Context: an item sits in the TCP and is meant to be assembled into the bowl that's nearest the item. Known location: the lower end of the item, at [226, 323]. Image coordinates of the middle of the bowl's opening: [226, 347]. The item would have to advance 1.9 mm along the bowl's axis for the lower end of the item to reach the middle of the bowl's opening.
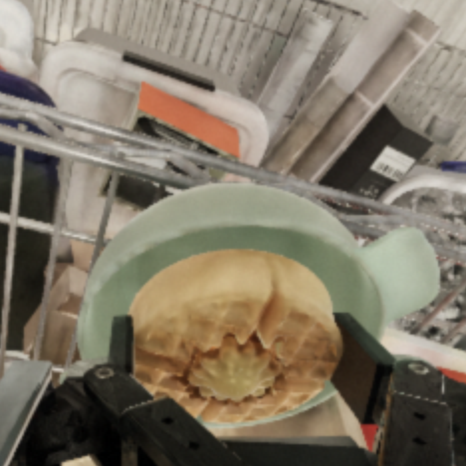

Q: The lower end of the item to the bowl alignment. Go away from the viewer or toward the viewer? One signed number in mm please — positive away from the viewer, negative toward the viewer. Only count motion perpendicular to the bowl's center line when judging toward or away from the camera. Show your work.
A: Leading end at [226, 323], bowl at [226, 347]
Gap along the axis ≈ 1.9 mm
Pushed straight in, it lands at [225, 319]
Its miss has a component of 27.4 px toward the viewer
Scale that way ≈ 1.74 px/mm
Offset = 27.4 / 1.74 = 15.7 mm
Answer: 15.7

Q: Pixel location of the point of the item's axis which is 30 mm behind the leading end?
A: [235, 390]

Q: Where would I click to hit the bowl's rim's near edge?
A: [210, 228]

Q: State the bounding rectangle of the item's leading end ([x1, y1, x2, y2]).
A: [129, 246, 327, 380]

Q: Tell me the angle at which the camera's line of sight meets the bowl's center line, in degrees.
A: 49 deg

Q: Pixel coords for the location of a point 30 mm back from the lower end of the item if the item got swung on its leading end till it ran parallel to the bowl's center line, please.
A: [235, 389]

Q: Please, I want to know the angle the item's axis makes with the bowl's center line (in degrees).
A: 1 deg
